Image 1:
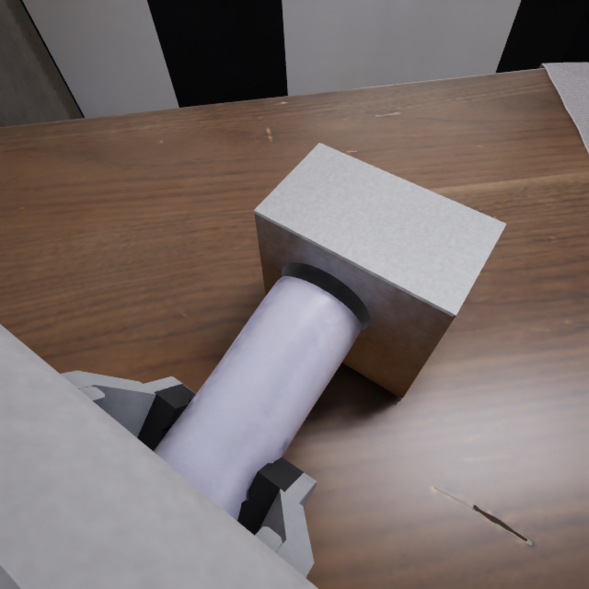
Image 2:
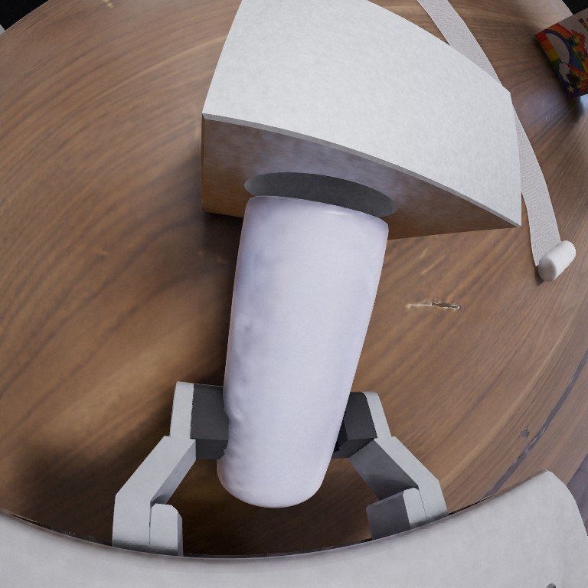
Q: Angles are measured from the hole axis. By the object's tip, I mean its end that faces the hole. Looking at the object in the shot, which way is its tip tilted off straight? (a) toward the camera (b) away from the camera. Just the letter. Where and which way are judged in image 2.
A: a

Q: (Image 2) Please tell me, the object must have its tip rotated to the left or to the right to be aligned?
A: To the left.
